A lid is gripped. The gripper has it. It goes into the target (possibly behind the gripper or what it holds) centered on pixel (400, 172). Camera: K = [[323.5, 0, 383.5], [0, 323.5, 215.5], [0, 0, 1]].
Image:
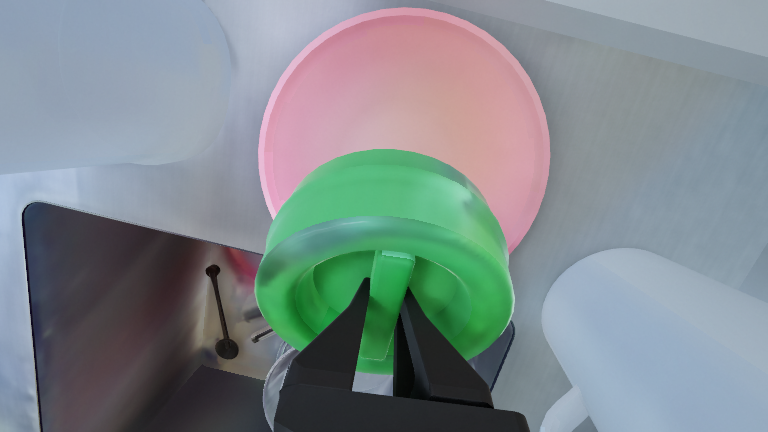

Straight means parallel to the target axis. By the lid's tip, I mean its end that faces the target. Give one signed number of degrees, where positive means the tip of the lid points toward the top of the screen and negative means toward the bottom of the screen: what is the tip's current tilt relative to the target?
23
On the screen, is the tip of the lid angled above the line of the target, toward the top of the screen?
Yes
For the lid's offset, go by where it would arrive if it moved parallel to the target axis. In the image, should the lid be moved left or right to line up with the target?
Right
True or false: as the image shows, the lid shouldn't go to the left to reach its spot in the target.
True
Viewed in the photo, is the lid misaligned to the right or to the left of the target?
Left
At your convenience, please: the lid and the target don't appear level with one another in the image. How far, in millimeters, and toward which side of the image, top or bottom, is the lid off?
Toward the bottom, 36 mm
